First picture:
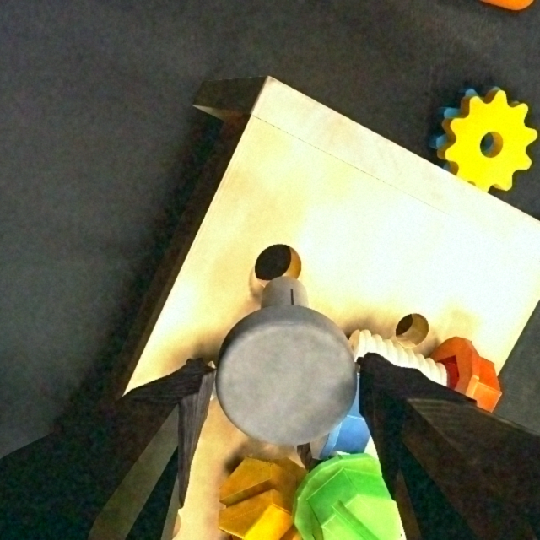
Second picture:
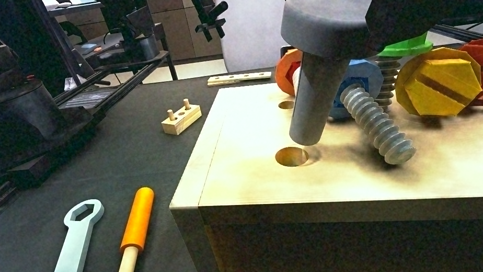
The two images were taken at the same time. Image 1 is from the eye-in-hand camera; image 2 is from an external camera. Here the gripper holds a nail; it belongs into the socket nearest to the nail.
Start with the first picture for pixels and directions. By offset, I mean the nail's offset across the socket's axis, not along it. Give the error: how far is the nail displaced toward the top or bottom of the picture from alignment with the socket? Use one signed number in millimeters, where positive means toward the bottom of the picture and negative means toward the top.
+7 mm
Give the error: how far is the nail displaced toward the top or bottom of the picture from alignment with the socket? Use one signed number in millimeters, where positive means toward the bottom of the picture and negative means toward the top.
+7 mm
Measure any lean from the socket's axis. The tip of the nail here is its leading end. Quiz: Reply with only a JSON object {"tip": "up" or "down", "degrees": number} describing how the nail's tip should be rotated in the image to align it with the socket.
{"tip": "down", "degrees": 4}
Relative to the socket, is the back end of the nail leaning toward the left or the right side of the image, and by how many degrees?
Toward the left side, 15 degrees
